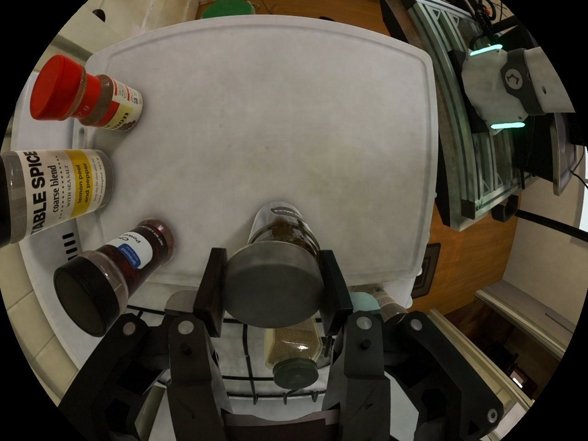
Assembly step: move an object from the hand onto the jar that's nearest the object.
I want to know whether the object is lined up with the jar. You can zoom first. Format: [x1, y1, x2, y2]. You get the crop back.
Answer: [170, 180, 340, 350]
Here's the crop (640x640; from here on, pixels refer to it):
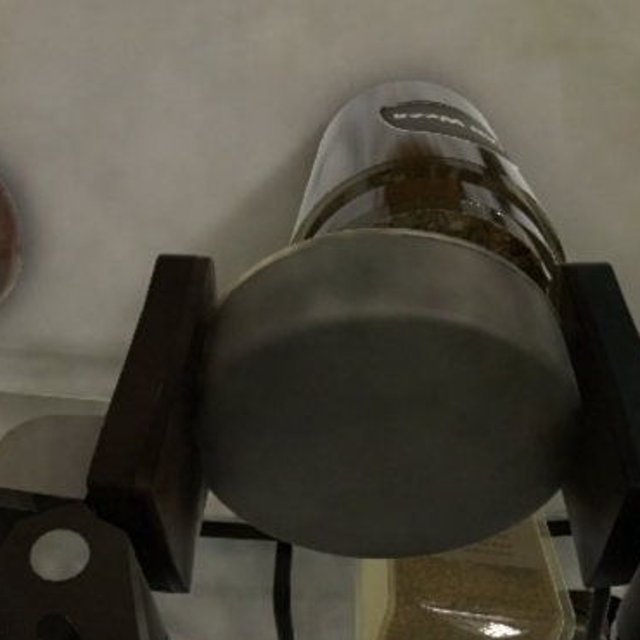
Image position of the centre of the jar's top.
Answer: (432, 336)
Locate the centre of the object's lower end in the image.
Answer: (384, 375)
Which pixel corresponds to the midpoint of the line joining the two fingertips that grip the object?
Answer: (383, 301)
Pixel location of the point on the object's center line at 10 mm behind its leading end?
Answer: (386, 437)
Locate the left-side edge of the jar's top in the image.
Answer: (287, 346)
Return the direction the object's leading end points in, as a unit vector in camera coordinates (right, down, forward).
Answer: [-0.10, -0.49, 0.86]
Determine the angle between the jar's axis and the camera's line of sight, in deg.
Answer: 28°
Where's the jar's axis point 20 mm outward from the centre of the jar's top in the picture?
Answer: (444, 417)
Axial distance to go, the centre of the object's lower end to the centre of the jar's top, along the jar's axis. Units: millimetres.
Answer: 10.1 mm
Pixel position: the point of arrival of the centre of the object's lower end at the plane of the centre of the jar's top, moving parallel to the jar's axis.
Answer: (383, 338)
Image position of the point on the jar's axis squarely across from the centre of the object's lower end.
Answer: (437, 373)
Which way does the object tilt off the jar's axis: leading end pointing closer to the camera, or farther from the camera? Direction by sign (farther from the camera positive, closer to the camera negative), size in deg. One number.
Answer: -16
